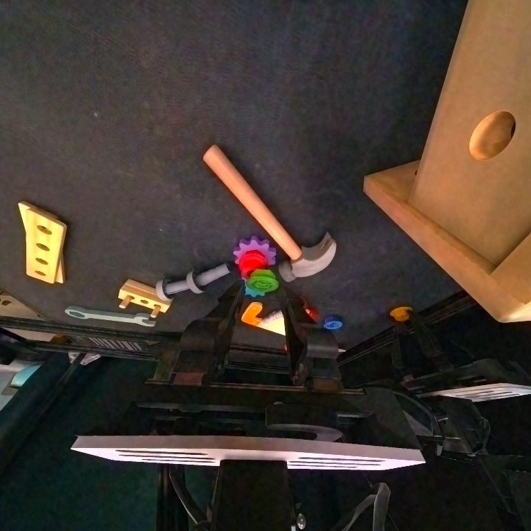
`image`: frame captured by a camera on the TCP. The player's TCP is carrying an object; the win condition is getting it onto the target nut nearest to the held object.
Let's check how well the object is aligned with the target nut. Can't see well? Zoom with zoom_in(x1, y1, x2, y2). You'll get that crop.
zoom_in(210, 220, 310, 320)
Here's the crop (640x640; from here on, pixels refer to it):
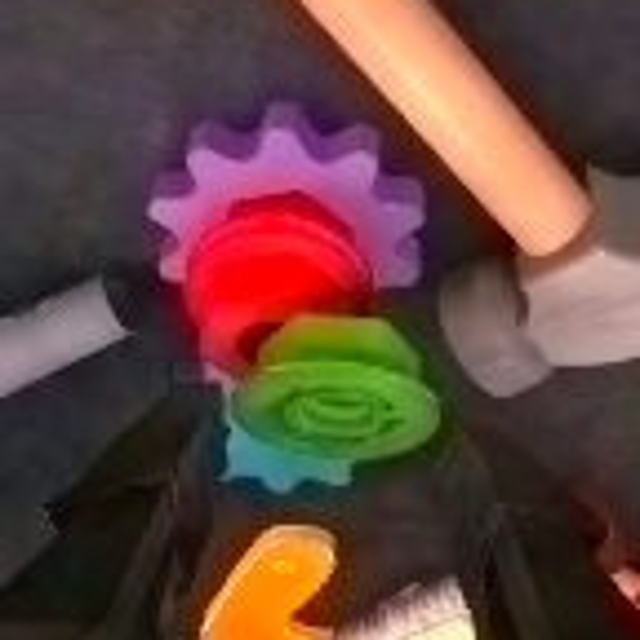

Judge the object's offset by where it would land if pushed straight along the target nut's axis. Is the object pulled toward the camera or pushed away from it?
pulled

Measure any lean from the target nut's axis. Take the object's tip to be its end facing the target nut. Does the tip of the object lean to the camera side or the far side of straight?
It leans to the camera side, by 11.5°.

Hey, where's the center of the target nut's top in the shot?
[271, 348]

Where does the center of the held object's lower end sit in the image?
[338, 352]

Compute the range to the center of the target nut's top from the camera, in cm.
18.3 cm

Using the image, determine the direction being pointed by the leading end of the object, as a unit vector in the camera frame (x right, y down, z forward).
[0.04, -0.83, 0.55]

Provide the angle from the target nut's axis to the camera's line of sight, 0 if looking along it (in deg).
48.7°

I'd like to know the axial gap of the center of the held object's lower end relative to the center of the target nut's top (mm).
4.1 mm

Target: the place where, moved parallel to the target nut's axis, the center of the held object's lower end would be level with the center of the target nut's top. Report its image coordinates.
[339, 334]

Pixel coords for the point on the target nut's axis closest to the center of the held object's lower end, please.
[269, 365]
